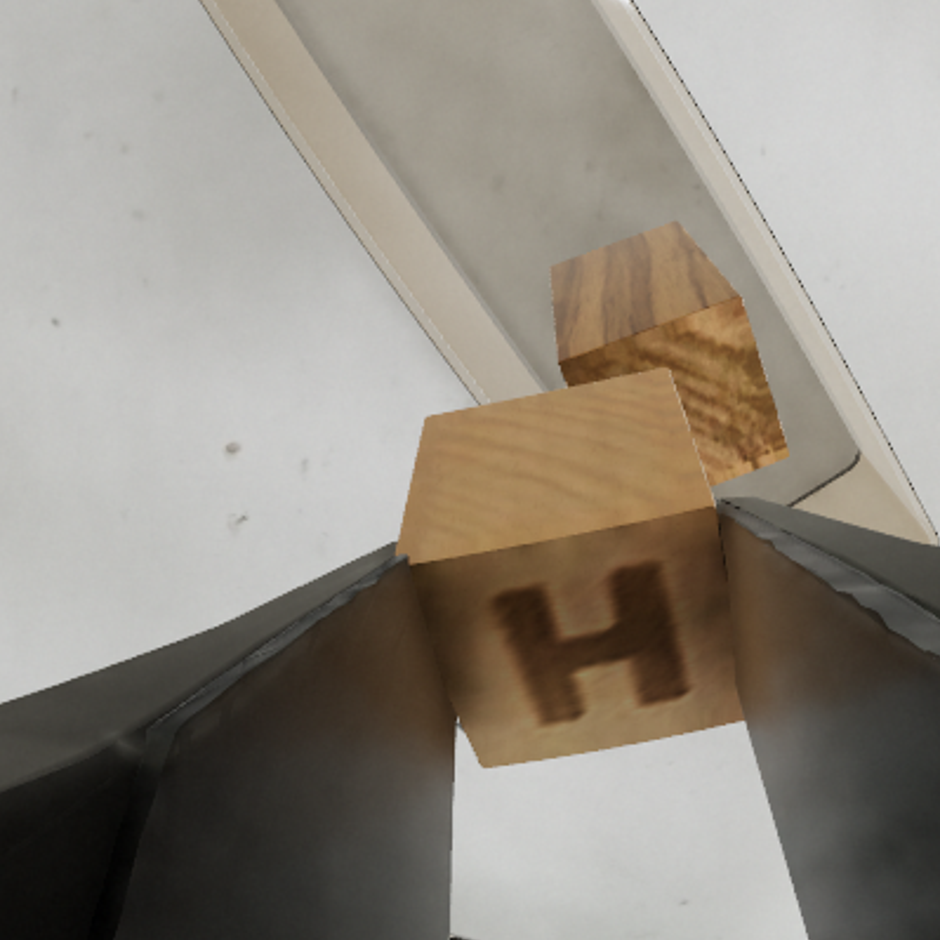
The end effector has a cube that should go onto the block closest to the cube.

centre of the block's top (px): x=679, y=413
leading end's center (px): x=571, y=493
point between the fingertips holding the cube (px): x=565, y=503
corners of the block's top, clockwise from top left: x=555, y=362, x=742, y=294, x=792, y=458, x=621, y=521
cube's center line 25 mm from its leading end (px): x=582, y=626
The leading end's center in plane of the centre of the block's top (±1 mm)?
no
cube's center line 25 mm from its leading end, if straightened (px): x=583, y=613
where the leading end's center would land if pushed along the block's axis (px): x=563, y=411
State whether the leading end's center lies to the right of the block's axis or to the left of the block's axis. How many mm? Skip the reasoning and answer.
left, 17 mm
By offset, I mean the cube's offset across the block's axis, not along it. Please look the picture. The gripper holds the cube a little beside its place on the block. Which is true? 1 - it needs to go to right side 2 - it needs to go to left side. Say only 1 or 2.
1
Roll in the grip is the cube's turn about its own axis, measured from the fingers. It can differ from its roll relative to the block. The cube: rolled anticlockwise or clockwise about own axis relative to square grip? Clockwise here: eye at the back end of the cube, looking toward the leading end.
anticlockwise
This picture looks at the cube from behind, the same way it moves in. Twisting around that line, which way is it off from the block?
Clockwise.
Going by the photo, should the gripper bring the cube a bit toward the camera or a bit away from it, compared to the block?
A bit away from the camera, 5 mm.
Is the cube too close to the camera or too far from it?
Too close
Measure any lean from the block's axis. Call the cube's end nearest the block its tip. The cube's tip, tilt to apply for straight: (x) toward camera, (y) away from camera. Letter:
y
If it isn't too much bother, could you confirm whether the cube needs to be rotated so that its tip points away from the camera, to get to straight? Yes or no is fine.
Yes
